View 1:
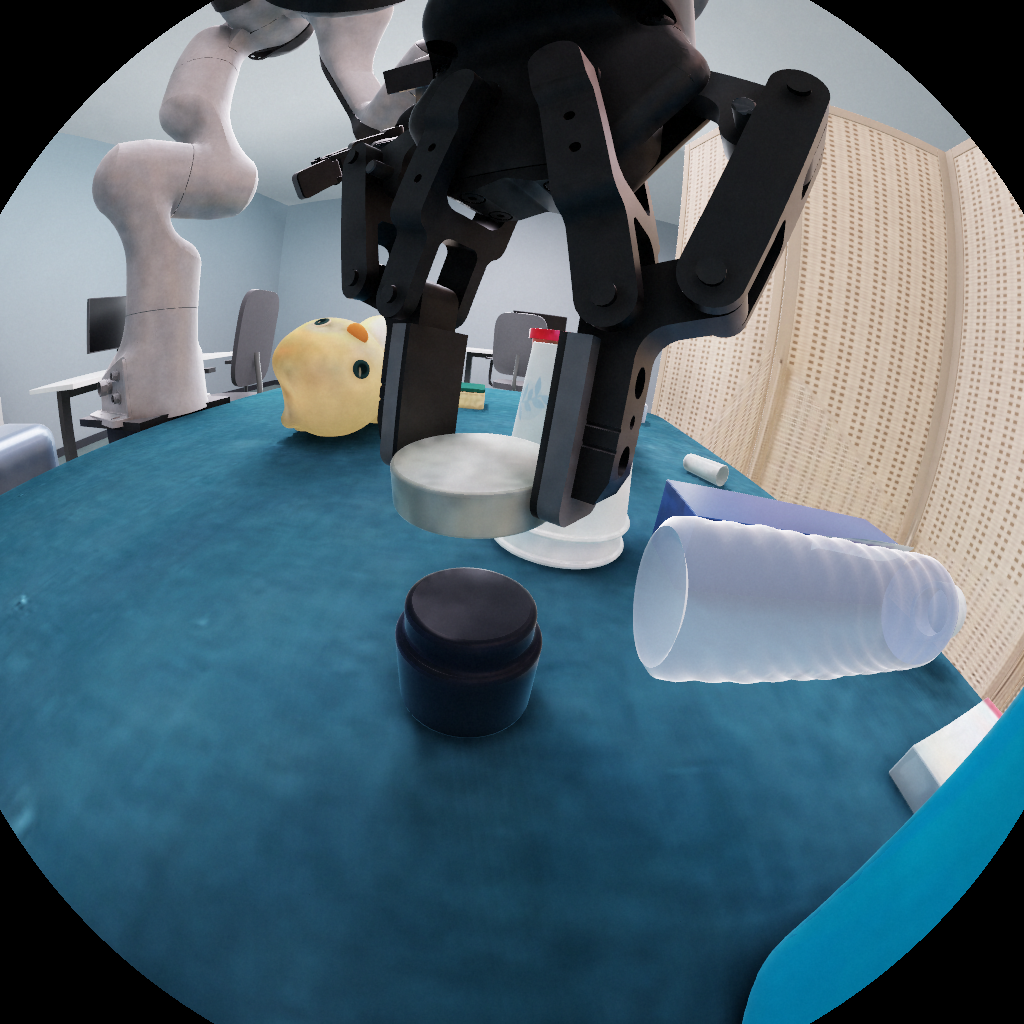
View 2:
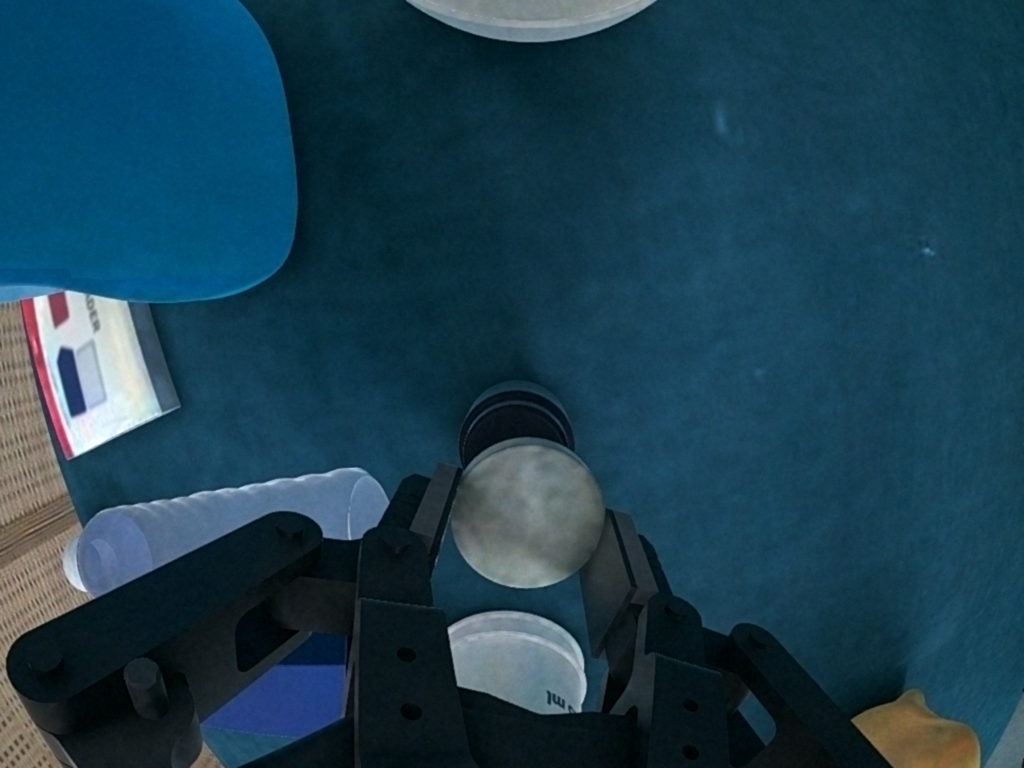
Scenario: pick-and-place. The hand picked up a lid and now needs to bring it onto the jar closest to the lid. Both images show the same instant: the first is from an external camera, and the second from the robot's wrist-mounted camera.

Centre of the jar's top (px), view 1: (471, 600)
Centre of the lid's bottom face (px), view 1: (475, 496)
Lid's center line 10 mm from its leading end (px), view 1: (476, 458)
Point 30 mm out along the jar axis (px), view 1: (481, 491)
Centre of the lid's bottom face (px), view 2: (526, 507)
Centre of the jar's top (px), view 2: (516, 458)
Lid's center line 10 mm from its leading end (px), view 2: (528, 520)
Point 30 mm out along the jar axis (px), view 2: (514, 494)
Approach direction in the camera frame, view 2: [0.02, -0.17, 0.99]
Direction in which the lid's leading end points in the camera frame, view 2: [-0.02, -0.09, 1.00]
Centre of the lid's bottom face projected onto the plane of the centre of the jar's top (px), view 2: (526, 475)
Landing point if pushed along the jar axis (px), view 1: (468, 585)

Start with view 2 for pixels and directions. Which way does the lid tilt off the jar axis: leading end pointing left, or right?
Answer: Left

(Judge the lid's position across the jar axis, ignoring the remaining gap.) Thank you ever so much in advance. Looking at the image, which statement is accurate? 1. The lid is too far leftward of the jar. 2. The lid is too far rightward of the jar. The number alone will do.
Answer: 2

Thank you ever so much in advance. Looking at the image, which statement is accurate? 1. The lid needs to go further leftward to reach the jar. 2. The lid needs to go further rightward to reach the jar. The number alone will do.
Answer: 1

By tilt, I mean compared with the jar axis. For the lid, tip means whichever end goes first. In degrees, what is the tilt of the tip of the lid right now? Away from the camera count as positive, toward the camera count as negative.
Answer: +4.9°

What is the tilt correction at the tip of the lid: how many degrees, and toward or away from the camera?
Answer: 4.9° toward the camera

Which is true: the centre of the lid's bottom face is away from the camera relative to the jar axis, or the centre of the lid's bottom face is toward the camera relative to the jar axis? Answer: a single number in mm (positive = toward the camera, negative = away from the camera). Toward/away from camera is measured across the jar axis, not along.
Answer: -6

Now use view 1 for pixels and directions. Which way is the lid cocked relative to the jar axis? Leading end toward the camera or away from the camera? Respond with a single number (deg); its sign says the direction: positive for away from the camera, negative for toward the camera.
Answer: 3.9

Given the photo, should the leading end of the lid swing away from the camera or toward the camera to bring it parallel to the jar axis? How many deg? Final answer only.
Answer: Toward, 3.9°
